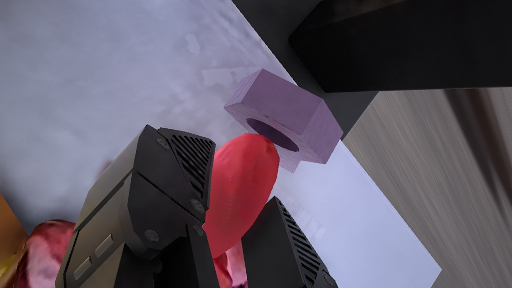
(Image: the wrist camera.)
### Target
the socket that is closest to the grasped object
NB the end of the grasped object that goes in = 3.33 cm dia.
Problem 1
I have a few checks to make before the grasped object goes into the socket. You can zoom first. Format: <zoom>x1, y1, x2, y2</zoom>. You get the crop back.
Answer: <zoom>160, 80, 350, 270</zoom>
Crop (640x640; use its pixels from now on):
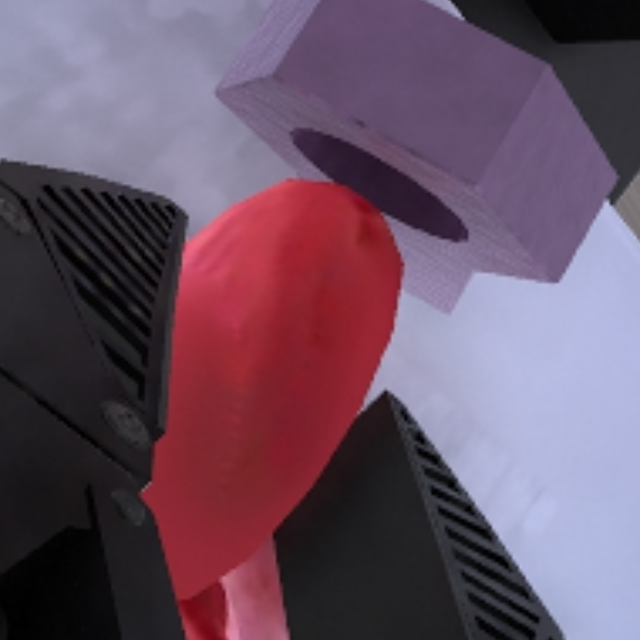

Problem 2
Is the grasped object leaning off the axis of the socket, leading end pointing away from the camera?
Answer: Yes

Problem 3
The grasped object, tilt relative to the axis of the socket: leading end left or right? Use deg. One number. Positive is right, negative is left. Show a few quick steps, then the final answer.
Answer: Leading end at (361, 202)
50 mm back along its center line: (163, 465)
If it were straight, that would be at (190, 482)
The difference has a component of 32.5 px left
At about 6.73 px/mm, that's 32.5 / 6.73 = 4.8 mm
Its back end leans asin(4.8 / 50) = 6° that way, so its leading end points right
=> 6

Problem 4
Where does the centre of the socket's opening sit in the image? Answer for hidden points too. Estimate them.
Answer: (378, 186)

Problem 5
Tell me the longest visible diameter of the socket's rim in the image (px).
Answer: 206

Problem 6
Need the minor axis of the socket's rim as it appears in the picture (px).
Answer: 45

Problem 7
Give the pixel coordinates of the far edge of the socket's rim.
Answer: (367, 204)

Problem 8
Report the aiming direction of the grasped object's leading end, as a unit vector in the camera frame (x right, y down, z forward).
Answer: [0.59, -0.78, 0.22]

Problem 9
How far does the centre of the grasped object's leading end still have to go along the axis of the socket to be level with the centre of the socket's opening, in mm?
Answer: 5.8 mm

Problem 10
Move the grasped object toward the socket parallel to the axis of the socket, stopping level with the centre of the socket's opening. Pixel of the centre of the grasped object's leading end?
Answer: (379, 172)
